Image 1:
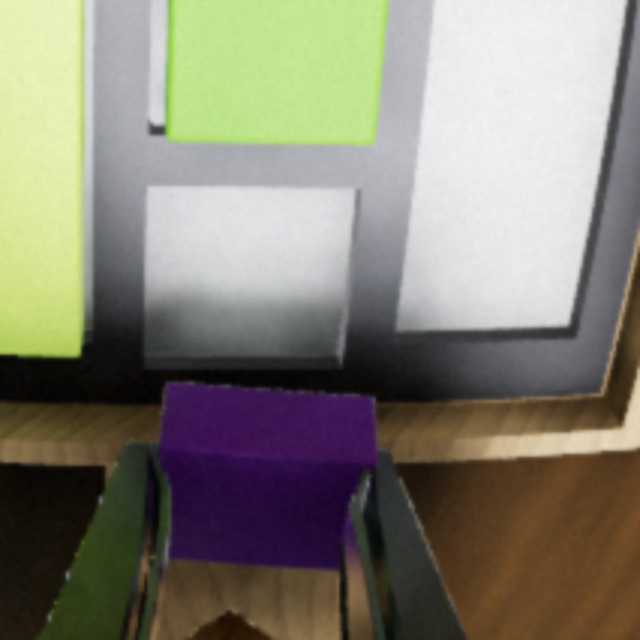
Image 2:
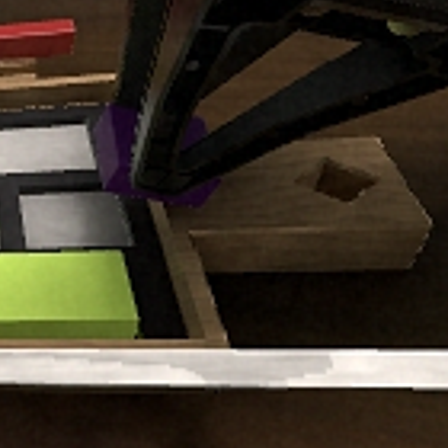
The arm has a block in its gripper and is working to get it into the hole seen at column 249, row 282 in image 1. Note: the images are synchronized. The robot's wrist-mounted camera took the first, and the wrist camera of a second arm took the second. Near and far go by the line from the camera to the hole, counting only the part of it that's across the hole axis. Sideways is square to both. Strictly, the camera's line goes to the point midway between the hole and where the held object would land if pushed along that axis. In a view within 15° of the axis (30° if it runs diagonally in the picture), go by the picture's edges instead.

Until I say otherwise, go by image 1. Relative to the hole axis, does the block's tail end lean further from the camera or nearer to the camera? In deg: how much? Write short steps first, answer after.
If it were straight, the block would be seen about 38° from end-on
It's seen about 53° from end-on
Its tail end leans 53 - 38 = 15° further from the camera, so its leading end points nearer to the camera
=> Further, 15 degrees
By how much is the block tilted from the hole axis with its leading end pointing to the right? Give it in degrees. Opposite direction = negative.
9
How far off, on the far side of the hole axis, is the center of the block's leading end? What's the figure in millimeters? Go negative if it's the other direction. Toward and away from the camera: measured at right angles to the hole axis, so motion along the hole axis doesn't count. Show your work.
Image 1: leading end at (260, 449), hole at (249, 282)
Image 2: leading end at (144, 168), hole at (73, 214)
Let g be the gap along the axis, d the offset away from image 1's camera, and s the offset to the right in image 1
s ≈ -2.3 mm
In image 1 it looks 23.1 mm out along the axis: 0.5 g + 0.87 d + 0.01 s = 23.1
In image 2 it looks 15.2 mm out along the axis: 0.76 g + 0.26 d + 0.6 s = 15.2
Solving: g = 15.8 mm, d = 17.5 mm
=> 17.5
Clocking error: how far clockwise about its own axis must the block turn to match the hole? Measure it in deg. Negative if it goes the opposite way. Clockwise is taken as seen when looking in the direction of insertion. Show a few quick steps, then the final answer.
Across its leading end, its midline runs from (161, 440) to (358, 455)
Matched to the hole, that would run from (161, 442) to (358, 454)
So it's rolled about 1° clockwise
=> -1
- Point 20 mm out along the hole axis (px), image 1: (263, 359)
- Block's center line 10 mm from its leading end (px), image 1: (258, 508)
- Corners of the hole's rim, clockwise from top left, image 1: (146, 185), (363, 187), (342, 368), (142, 368)
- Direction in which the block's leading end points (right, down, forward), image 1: [0.08, -0.57, 0.82]
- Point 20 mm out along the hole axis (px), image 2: (80, 163)
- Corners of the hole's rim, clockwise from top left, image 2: (17, 186), (118, 181), (135, 245), (26, 248)
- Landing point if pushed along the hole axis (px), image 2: (135, 209)
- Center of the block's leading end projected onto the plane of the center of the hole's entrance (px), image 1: (250, 384)
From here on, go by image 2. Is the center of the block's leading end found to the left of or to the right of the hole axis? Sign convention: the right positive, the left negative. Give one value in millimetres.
16.8
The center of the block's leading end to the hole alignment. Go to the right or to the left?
Left
